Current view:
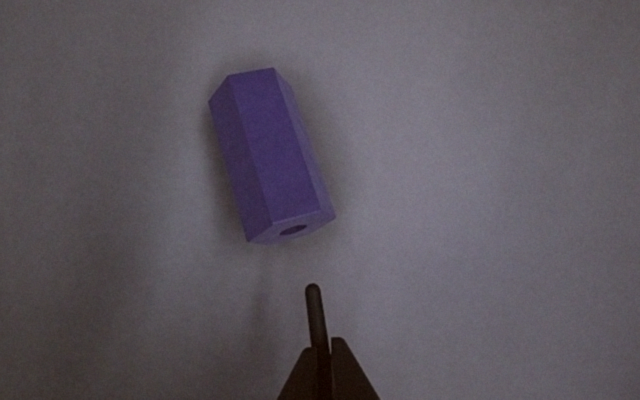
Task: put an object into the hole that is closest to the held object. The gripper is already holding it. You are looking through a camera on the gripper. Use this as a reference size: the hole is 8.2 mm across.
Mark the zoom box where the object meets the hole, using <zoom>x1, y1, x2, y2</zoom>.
<zoom>200, 160, 410, 370</zoom>
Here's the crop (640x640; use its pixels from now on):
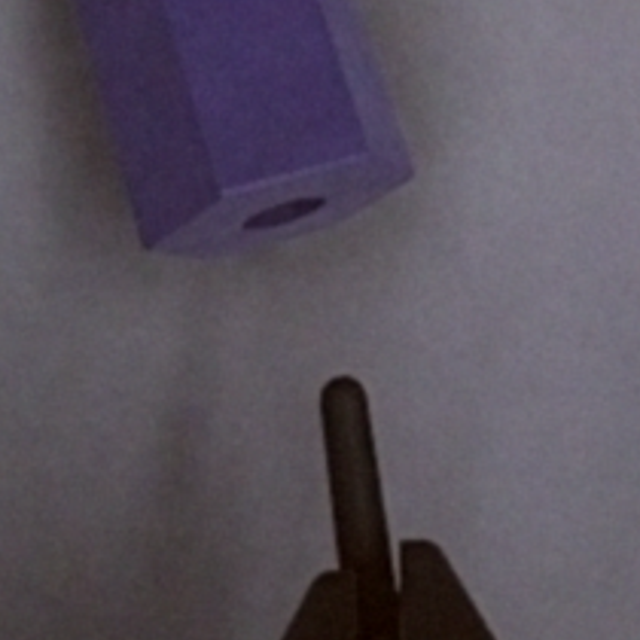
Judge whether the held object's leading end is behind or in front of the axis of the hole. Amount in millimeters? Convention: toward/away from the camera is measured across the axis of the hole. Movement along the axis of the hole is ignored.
In front, 8 mm
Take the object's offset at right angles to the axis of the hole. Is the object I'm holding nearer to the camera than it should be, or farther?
It's nearer than it should be.
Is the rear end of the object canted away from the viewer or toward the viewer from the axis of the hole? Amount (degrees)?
Away, 22.0°
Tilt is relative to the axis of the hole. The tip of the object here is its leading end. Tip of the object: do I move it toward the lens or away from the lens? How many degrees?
Away from the lens, 22.0°
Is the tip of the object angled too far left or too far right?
Too far right
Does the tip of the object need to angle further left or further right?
Further left
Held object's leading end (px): x=340, y=377
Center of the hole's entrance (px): x=284, y=213
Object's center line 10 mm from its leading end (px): x=355, y=491
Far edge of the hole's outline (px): x=287, y=222
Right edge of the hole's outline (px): x=326, y=200
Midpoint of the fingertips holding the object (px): x=378, y=611
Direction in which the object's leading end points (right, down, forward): [-0.13, -0.99, -0.09]
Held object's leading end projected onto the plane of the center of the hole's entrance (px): x=282, y=193
